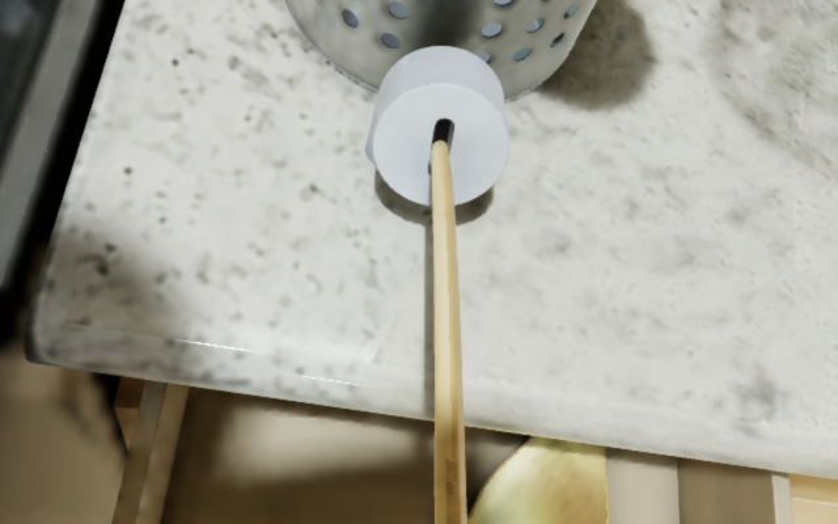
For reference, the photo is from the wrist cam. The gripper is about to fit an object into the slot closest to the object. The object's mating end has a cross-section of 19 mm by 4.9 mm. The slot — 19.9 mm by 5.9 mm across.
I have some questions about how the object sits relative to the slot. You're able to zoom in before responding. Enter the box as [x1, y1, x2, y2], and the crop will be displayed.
[320, 40, 560, 280]
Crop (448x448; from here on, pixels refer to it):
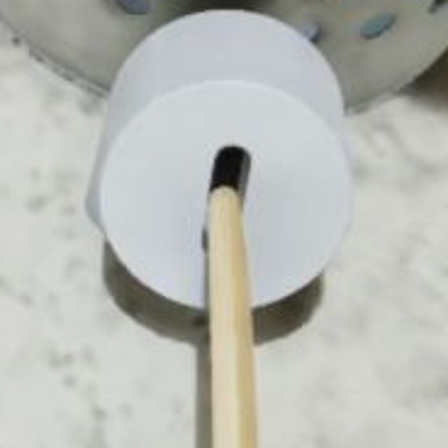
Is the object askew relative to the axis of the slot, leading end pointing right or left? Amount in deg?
Right, 0.3 deg
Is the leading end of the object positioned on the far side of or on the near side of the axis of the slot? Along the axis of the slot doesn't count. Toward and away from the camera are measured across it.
Far side
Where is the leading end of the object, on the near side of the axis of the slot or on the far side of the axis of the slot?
Far side
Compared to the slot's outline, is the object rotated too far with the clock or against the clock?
against
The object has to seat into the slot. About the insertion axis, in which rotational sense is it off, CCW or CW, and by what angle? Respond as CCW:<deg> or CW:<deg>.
CCW:16.4
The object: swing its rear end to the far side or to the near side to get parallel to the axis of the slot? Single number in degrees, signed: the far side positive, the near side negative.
-0.3
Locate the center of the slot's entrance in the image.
(225, 202)
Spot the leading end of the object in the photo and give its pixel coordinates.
(228, 225)
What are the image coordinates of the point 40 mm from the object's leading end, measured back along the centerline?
(227, 366)
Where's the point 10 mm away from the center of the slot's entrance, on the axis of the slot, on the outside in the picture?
(225, 232)
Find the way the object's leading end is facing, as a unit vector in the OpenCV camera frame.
[0.02, -0.58, 0.82]
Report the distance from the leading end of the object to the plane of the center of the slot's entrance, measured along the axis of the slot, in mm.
2.9 mm
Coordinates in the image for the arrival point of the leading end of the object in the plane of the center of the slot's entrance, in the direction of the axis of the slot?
(228, 216)
